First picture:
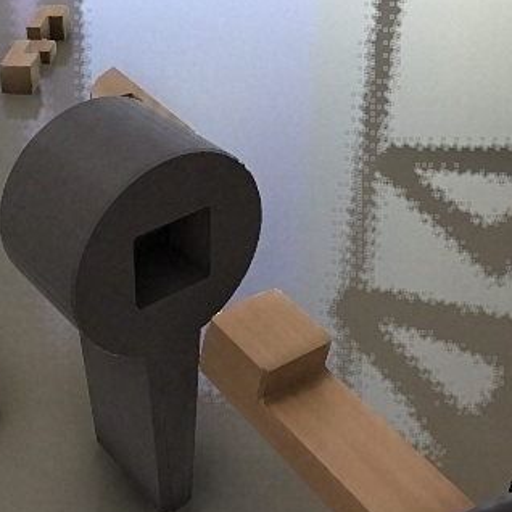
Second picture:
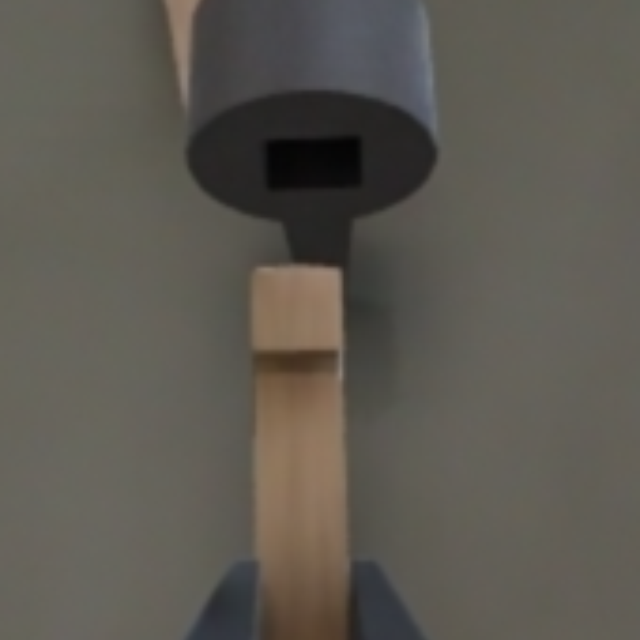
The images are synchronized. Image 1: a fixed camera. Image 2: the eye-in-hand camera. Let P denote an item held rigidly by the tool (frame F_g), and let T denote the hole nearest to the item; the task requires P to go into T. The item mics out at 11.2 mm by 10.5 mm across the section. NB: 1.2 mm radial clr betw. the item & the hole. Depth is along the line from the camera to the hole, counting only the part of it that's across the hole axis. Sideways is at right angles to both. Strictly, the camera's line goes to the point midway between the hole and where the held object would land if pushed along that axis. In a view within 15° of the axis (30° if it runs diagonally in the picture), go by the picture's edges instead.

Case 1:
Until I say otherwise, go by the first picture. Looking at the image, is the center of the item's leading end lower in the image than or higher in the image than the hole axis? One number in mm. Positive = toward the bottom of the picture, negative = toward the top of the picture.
2.0
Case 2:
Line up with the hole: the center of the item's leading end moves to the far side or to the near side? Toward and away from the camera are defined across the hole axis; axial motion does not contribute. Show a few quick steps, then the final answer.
The first picture: leading end at (231, 323), hole at (173, 258)
The second picture: leading end at (295, 270), hole at (312, 164)
Let g be the gap along the axis, d the offset away from the first picture's camera, and s the offset downward in the first picture
s ≈ 2.0 mm
In the first picture it looks 11.1 mm out along the axis: 0.76 g + 0.65 d - 0.01 s = 11.1
In the second picture it looks -2.5 mm across the axis (right is positive): 0.64 d - 0.77 s = -2.5
Solving: g = 15.9 mm, d = -1.5 mm
=> Far side
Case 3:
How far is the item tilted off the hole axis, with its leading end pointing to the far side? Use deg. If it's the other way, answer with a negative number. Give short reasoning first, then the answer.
If it were straight, the item would be seen about 55° from end-on
It's seen about 61° from end-on
Its back end leans 61 - 55 = 6° to the far side, so its leading end points to the near side
=> -6
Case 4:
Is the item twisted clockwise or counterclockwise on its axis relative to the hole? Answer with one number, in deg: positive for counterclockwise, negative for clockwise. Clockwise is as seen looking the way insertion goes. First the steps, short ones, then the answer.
Across its leading end, its midline runs from (197, 338) to (263, 308)
Matched to the hole, that would run from (197, 340) to (264, 306)
So it's rolled about 3° clockwise
=> -3
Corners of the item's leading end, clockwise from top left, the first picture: (203, 309), (270, 279), (257, 335), (192, 366)
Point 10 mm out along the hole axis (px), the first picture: (217, 293)
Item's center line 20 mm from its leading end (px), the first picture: (343, 431)
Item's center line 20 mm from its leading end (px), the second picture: (299, 424)
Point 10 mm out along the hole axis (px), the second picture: (313, 229)
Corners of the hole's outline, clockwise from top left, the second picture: (257, 140), (362, 136), (362, 187), (266, 190)
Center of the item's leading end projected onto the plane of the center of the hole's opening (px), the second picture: (294, 165)
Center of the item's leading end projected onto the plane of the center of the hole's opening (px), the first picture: (159, 265)
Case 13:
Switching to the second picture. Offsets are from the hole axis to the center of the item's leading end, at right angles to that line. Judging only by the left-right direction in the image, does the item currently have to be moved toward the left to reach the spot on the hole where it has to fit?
No
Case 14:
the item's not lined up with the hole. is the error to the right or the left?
to the left
